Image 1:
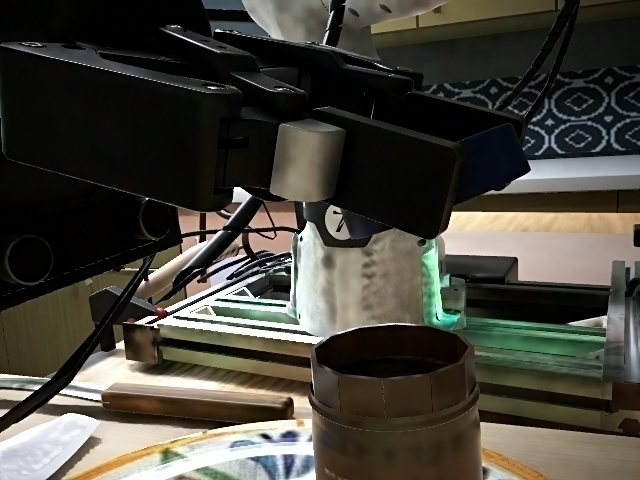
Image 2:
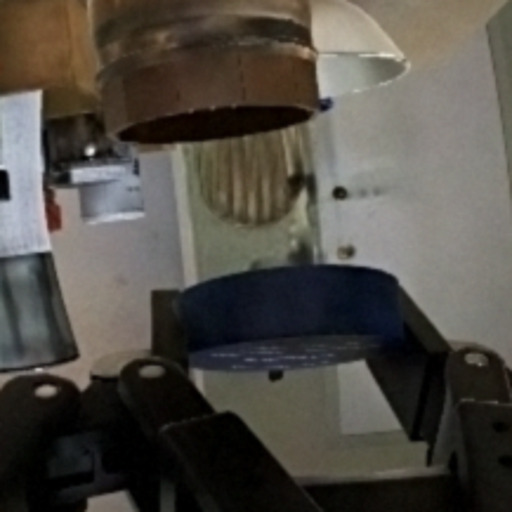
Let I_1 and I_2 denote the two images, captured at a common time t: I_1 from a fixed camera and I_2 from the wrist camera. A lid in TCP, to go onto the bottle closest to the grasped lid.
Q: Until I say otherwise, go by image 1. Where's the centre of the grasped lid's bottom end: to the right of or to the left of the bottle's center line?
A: Right
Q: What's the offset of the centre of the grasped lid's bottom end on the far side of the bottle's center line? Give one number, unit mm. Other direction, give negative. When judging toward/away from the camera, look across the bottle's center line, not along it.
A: 7.8
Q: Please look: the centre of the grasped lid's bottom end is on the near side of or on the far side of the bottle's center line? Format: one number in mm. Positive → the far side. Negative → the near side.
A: 7.8
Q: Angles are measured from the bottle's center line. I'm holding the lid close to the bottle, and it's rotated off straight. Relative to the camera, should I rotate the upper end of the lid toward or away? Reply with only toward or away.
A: toward
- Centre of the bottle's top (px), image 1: (389, 346)
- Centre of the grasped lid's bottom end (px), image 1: (438, 205)
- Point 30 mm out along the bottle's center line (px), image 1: (384, 239)
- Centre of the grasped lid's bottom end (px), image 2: (286, 296)
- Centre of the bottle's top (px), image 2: (214, 127)
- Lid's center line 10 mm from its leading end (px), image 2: (289, 340)
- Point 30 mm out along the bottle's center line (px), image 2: (230, 272)
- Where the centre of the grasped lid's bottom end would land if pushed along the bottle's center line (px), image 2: (267, 129)
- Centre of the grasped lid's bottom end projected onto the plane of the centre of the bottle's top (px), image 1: (442, 336)
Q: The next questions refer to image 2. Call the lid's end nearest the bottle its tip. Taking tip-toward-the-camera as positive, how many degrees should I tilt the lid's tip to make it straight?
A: 19 degrees
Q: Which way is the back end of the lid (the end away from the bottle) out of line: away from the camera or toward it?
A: Toward it
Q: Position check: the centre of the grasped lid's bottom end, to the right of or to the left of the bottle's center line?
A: Right
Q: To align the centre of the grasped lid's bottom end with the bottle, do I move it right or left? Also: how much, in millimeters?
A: Left, 11.4 mm
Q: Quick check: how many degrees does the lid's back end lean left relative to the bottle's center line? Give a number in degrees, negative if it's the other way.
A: 1
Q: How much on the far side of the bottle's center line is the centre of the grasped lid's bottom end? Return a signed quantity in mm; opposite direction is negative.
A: 12.1
